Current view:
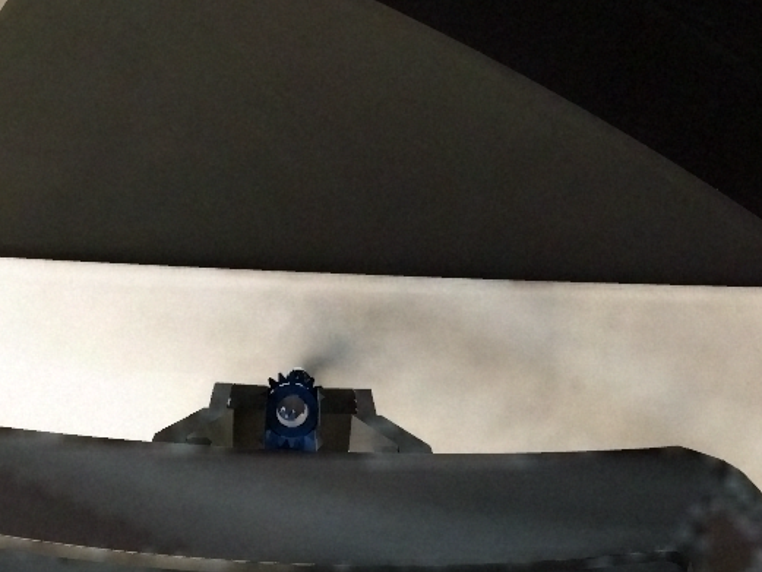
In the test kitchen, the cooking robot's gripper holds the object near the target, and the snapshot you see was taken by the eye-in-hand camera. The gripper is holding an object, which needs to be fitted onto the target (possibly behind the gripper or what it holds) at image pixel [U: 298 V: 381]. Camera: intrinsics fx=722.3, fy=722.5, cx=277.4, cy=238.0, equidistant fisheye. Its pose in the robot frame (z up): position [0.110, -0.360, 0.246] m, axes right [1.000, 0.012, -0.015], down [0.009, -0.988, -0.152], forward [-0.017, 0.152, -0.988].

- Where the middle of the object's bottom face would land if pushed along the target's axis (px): [291, 406]
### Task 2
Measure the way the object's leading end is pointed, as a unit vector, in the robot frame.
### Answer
[-0.01, -0.02, -1.00]
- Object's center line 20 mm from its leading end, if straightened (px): [291, 413]
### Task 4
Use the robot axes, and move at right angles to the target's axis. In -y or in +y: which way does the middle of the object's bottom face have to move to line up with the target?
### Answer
+y
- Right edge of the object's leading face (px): [327, 406]
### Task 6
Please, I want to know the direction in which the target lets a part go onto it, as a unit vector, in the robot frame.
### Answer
[0.00, 0.00, -1.00]
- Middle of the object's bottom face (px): [291, 407]
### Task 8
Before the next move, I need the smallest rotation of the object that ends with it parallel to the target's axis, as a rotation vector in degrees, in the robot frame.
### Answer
[1, -1, 0]
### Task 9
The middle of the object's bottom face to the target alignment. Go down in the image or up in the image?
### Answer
Up
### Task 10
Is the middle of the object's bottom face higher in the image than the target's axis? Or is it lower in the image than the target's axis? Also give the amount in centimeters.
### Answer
Lower, 0.8 cm
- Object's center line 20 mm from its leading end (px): [292, 411]
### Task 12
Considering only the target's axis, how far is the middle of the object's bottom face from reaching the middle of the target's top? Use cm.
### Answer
Unclear from nearly end-on: probably 0 to 2 cm. A look from the side would help.
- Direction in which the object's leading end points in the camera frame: [0.00, 0.17, 0.98]
